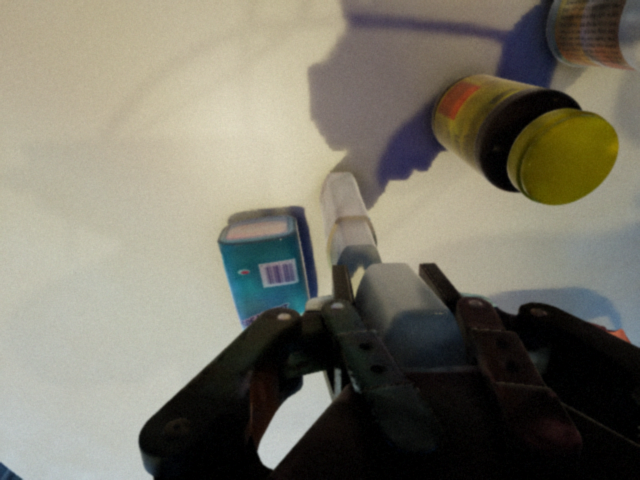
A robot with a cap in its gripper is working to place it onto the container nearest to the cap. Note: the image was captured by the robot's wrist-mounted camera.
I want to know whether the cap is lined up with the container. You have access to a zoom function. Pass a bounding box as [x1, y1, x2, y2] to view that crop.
[220, 150, 490, 420]
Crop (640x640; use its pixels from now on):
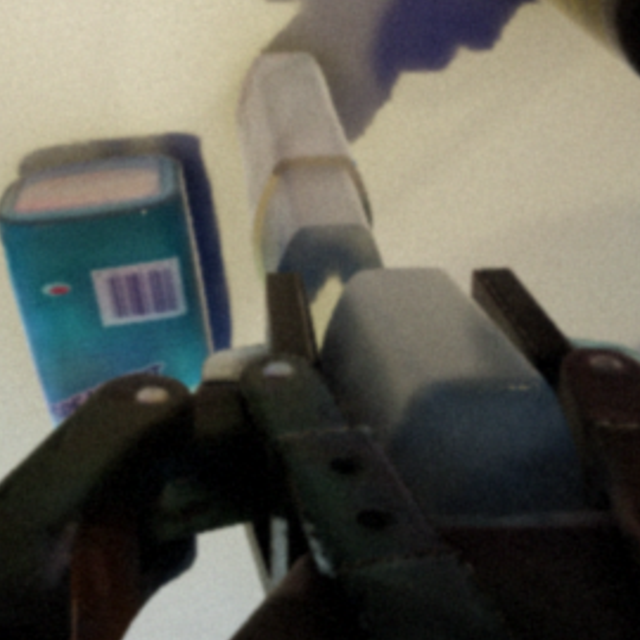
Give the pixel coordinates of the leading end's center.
(396, 389)
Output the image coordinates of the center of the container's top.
(328, 304)
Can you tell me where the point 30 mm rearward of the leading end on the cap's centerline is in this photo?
(445, 485)
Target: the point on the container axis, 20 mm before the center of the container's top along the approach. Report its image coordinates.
(343, 366)
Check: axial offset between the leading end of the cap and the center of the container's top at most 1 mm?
No
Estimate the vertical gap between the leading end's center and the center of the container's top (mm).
33 mm
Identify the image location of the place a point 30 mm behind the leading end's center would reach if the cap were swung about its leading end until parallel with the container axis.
(439, 529)
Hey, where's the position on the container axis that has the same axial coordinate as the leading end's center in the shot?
(355, 415)
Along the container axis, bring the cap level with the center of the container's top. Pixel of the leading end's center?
(363, 281)
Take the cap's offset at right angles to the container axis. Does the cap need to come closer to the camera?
No.
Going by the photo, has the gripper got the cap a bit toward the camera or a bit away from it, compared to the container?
A bit toward the camera, 4 mm.
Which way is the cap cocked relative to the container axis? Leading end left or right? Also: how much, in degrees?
Left, 5°
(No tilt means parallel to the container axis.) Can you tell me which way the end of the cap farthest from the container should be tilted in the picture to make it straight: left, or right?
Left
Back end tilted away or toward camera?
toward
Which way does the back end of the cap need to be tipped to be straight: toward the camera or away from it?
The back end needs to be tipped away from the camera.
